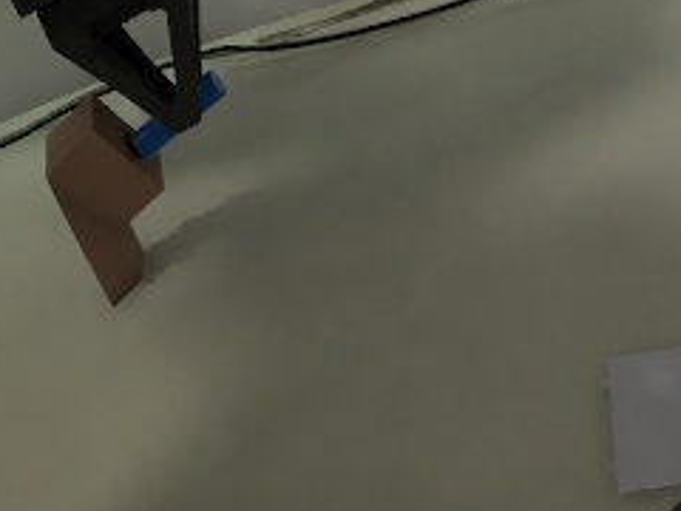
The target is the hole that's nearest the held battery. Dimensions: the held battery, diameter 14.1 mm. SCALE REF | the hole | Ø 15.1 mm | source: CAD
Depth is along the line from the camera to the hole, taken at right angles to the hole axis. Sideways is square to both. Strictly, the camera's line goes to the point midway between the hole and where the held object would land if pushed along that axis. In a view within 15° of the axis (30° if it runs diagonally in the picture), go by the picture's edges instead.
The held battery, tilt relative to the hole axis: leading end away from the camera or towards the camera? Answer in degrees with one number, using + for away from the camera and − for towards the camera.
0
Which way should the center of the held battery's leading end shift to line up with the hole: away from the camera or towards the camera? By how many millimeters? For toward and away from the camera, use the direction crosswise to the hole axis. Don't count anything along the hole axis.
Hard to tell from this view: somewhere between 5 mm towards and 9 mm away. I'd look again from closer, or from another side.
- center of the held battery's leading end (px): x=140, y=147
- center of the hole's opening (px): x=133, y=145
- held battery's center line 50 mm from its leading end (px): x=219, y=81
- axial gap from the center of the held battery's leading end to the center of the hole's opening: 4 mm
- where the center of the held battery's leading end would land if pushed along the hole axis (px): x=135, y=152
